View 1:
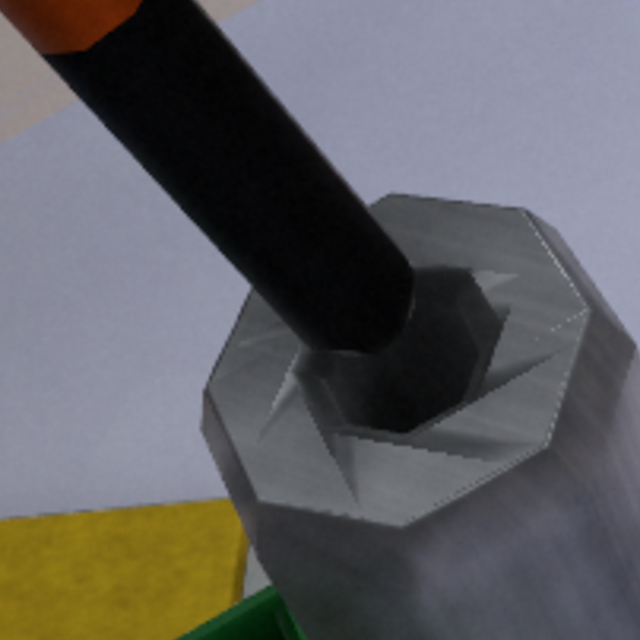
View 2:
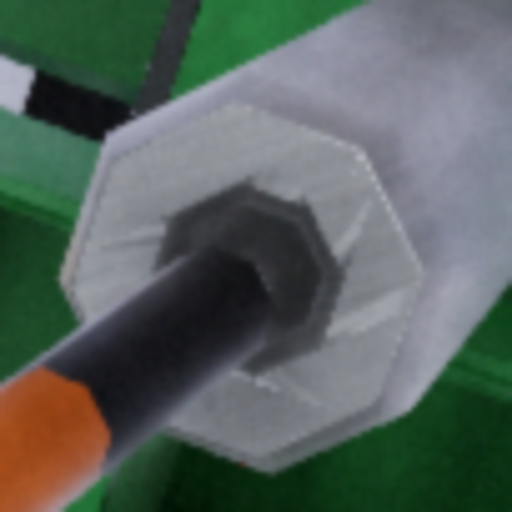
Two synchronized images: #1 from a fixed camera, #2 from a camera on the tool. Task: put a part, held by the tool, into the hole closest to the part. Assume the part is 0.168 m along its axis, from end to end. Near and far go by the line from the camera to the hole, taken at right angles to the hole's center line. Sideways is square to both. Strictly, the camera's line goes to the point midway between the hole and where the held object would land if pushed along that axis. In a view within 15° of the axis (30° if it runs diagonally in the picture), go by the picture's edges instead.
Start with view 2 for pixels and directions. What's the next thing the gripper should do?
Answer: Tilt the part's tail end 11 degrees right and 8 degrees toward the top of the picture, pivoting on its leading end. Then slide it straight in.
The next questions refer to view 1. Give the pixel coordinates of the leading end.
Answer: (379, 324)
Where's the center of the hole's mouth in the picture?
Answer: (395, 347)
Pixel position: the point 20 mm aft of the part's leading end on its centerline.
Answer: (181, 97)
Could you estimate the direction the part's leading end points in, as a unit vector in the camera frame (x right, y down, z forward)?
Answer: [0.48, 0.68, 0.55]
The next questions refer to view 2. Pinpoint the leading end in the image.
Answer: (235, 291)
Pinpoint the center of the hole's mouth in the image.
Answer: (245, 281)
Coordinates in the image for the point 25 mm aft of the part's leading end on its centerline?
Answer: (68, 418)
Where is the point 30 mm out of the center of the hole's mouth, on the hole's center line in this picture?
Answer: (138, 367)
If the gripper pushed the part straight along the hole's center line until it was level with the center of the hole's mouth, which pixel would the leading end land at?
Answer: (243, 285)
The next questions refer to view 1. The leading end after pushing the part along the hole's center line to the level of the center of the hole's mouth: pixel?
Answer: (391, 349)
